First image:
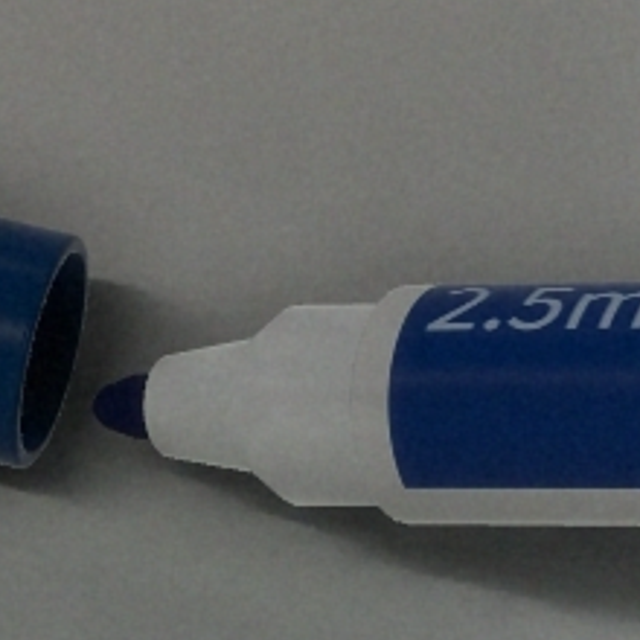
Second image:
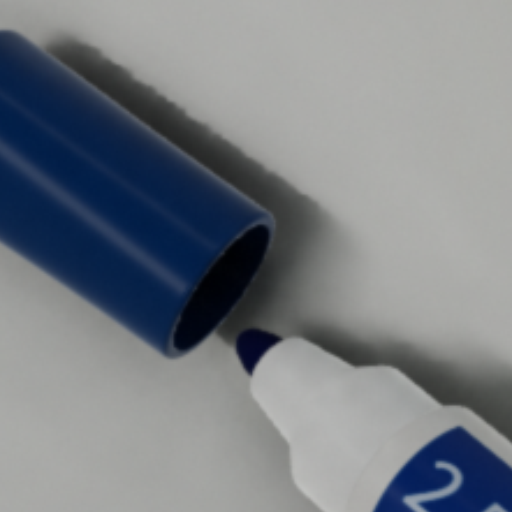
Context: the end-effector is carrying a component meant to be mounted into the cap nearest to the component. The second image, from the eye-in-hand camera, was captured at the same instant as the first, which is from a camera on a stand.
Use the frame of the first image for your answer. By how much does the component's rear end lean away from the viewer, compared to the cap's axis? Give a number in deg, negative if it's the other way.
-21
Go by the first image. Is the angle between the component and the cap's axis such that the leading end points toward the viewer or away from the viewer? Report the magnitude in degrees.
21° away
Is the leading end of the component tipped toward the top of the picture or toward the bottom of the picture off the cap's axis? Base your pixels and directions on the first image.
down
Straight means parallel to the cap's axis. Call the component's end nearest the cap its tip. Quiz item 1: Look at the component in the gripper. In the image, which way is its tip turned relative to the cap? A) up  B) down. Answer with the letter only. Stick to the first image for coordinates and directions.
B
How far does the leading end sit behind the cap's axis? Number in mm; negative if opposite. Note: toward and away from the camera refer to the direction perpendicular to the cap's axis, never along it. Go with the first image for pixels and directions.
-1
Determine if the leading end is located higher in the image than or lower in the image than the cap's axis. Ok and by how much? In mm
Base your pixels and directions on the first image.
3 mm lower
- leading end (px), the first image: x=93, y=406
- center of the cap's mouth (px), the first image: x=53, y=352
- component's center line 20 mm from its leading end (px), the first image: x=353, y=405
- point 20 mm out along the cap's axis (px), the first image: x=338, y=421
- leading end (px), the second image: x=240, y=335
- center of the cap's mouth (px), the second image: x=222, y=287
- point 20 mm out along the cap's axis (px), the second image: x=398, y=412
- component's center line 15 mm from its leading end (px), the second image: x=344, y=424
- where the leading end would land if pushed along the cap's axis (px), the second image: x=209, y=312
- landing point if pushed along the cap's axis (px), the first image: x=41, y=393
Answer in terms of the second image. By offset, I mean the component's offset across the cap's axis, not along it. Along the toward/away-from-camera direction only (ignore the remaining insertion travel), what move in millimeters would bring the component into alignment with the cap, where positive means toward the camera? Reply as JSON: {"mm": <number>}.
{"mm": 1}
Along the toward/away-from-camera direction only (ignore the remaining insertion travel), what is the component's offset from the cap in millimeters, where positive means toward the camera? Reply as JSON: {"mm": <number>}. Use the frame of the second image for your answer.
{"mm": -1}
